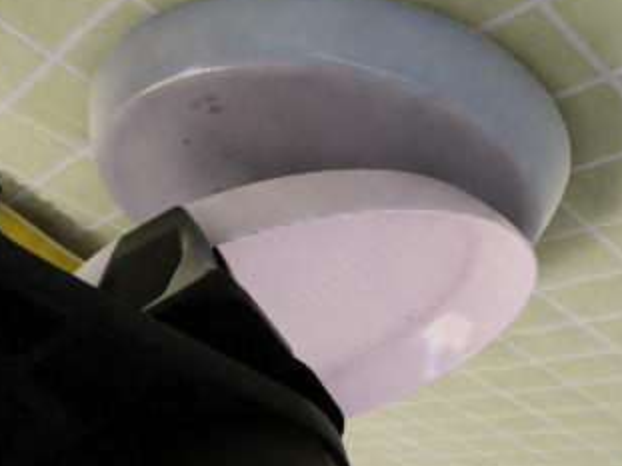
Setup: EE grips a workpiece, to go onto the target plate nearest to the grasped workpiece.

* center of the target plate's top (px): [310, 212]
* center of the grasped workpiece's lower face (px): [271, 306]
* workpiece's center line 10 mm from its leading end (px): [278, 330]
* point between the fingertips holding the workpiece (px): [162, 244]
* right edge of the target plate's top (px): [527, 253]
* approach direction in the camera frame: [0.19, -0.86, 0.48]
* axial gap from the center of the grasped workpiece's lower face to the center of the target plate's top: 36 mm
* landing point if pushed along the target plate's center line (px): [288, 222]
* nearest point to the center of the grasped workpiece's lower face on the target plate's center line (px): [294, 298]
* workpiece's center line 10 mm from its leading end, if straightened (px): [266, 331]
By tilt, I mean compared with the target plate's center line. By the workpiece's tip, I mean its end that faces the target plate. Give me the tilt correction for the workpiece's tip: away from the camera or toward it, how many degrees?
Toward the camera, 5°
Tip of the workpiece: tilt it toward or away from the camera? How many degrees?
Toward, 5°
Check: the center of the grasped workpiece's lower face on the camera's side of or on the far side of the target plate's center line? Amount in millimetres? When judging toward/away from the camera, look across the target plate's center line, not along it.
far side, 11 mm
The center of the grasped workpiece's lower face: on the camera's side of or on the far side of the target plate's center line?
far side
